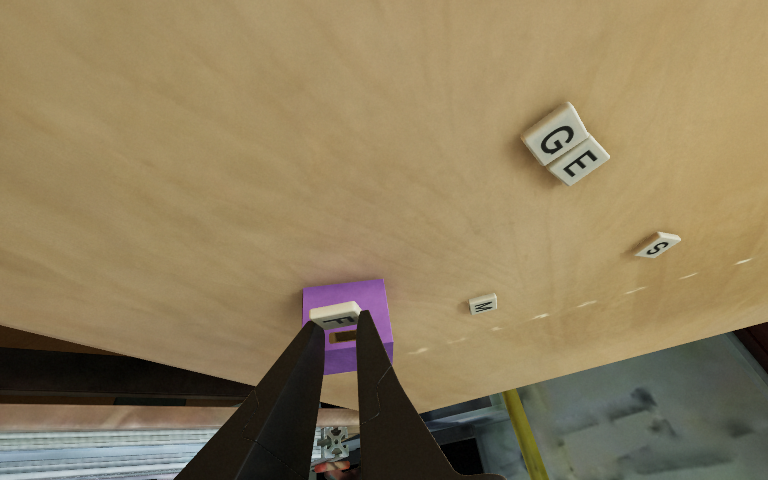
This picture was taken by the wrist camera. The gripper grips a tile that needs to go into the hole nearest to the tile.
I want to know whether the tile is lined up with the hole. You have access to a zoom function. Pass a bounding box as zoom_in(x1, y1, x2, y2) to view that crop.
zoom_in(300, 270, 410, 380)
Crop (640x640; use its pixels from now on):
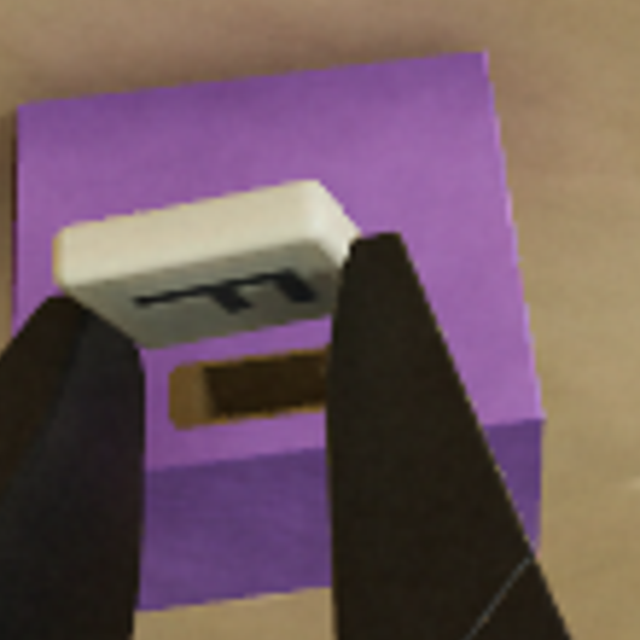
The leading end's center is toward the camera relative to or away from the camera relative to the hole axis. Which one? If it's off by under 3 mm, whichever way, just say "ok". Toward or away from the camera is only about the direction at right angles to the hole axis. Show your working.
Leading end at (263, 304), hole at (307, 380)
Gap along the axis ≈ 26.9 mm
Pushed straight in, it lands at (293, 444)
Its miss has a component of 58.7 px toward the camera
Scale that way ≈ 11.22 px/mm
Offset = 58.7 / 11.22 = 5.2 mm
Answer: Toward
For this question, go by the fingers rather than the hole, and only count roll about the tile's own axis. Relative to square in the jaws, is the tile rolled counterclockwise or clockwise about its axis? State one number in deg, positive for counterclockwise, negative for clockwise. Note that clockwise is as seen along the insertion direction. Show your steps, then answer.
Across its leading end, its midline runs from (141, 327) to (386, 281)
Square in the fingers, that would run from (141, 326) to (386, 282)
So it's rolled about 1° counterclockwise
Answer: +1
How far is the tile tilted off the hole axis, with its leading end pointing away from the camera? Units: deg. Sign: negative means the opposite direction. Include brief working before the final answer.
Leading end at (263, 304)
10 mm back along its center line: (223, 267)
If it were straight, that would be at (249, 241)
The difference has a component of 16.6 px toward the camera
At about 13.06 px/mm, that's 16.6 / 13.06 = 1.3 mm
Its rear end leans asin(1.3 / 10) = 7° that way, so its leading end points away from the camera
Answer: +7
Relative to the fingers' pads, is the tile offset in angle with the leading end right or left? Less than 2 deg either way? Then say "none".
none
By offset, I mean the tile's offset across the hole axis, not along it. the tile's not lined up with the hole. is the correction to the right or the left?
to the right
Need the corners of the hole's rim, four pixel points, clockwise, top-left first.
(193, 368), (415, 340), (421, 392), (195, 422)
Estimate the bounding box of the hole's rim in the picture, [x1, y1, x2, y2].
[193, 340, 421, 422]
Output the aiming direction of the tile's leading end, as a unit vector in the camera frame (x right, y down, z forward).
[0.18, 0.47, 0.86]
